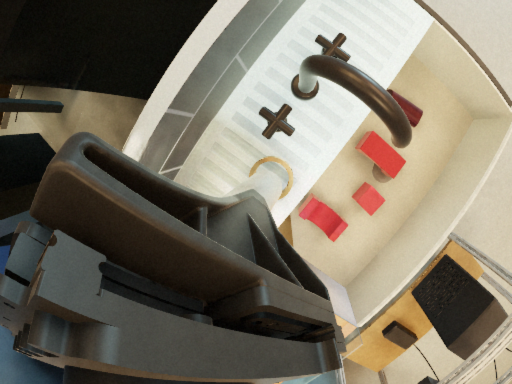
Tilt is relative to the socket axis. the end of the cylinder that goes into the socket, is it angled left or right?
right
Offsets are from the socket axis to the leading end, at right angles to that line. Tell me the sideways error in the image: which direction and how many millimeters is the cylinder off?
Left, 4 mm
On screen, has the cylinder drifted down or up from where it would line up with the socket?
Down
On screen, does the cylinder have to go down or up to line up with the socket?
Up
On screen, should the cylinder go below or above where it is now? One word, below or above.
above
